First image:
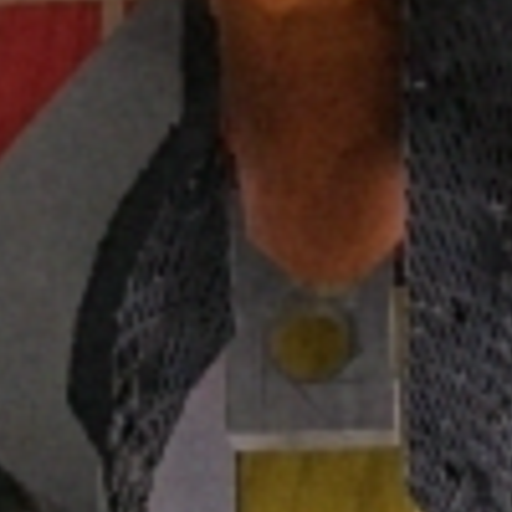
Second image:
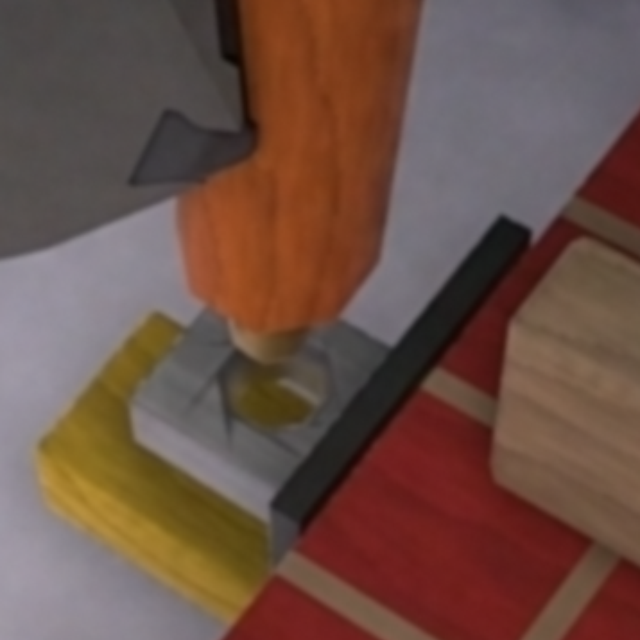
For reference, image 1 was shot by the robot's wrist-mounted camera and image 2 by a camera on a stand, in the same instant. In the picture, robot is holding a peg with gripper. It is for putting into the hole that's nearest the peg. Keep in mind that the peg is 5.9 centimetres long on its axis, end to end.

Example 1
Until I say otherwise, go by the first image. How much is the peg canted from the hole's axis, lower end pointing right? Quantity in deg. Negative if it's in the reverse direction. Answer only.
-4
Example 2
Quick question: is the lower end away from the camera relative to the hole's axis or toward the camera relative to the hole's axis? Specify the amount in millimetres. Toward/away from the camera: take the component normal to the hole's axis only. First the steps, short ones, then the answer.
The first image: lower end at (331, 279), hole at (309, 336)
The second image: lower end at (269, 345), hole at (275, 382)
Let g be the gap along the axis, d the offset away from the first image's camera, and s the offset to the right in the first image
s ≈ 3.5 mm
In the first image it looks 4.0 mm out along the axis: 0.27 g + 0.96 d - 0.04 s = 4.0
In the second image it looks 2.8 mm out along the axis: 0.5 g - 0.31 d - 0.81 s = 2.8
Solving: g = 11.9 mm, d = 1.0 mm
=> Away, 1.0 mm
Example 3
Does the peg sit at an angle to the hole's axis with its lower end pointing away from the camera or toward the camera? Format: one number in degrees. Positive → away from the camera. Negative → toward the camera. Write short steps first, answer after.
If it were straight, the peg would be seen about 17° from end-on
It's seen about 22° from end-on
Its upper end leans 22 - 17 = 5° away from the camera, so its lower end points toward the camera
=> -5
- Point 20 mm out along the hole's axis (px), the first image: (288, 274)
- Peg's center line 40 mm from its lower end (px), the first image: (315, 65)
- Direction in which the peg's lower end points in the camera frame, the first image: [0.05, 0.61, 0.79]
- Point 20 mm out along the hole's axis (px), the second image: (270, 243)
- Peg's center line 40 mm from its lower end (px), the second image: (291, 48)
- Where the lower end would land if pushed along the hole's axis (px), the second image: (272, 422)
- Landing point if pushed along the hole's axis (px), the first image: (341, 315)
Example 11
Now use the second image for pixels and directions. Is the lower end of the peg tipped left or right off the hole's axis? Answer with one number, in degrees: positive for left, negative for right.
+3
